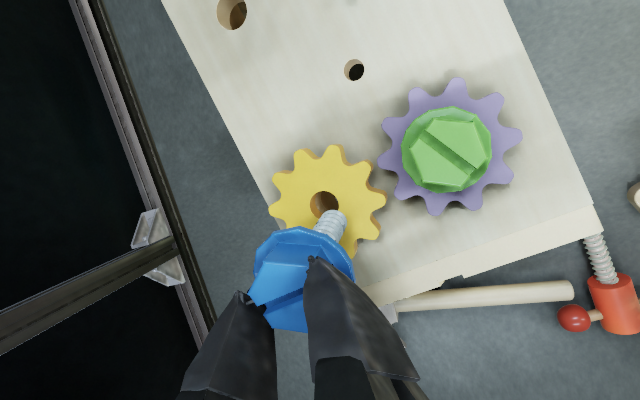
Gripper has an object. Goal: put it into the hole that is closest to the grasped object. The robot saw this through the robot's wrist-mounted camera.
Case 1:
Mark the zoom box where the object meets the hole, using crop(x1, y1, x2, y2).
crop(270, 150, 380, 260)
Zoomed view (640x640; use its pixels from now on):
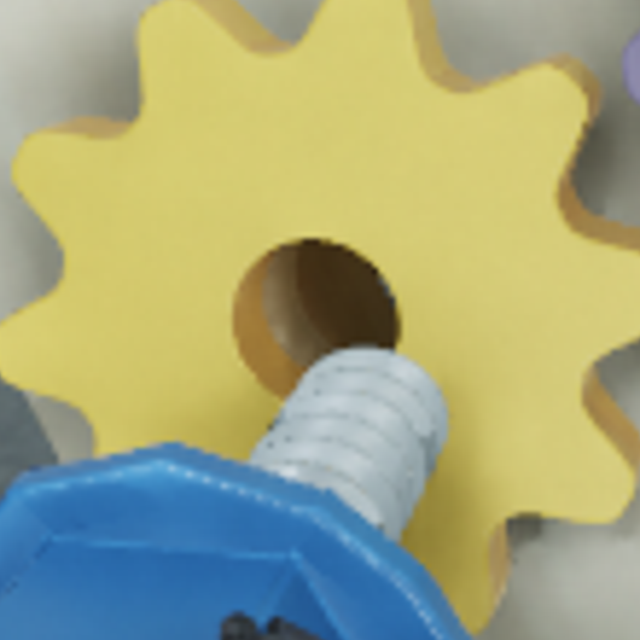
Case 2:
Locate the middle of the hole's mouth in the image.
(314, 324)
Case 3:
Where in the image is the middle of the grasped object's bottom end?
(383, 411)
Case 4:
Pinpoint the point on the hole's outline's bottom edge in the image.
(314, 408)
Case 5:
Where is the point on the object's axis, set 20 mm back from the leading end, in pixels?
(316, 530)
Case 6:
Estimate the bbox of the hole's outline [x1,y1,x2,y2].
[232, 240, 399, 408]
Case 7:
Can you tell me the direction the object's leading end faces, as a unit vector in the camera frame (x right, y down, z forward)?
[0.26, -0.34, 0.90]
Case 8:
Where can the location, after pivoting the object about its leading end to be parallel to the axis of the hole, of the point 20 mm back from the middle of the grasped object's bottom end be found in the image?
(316, 491)
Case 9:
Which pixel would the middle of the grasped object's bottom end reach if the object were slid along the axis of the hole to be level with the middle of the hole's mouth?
(392, 400)
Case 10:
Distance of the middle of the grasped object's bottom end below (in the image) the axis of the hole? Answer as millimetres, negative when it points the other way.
5.6
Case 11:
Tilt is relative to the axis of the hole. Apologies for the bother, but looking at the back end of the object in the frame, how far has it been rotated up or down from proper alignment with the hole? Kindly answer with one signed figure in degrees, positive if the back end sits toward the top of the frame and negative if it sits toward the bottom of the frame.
-8.0°
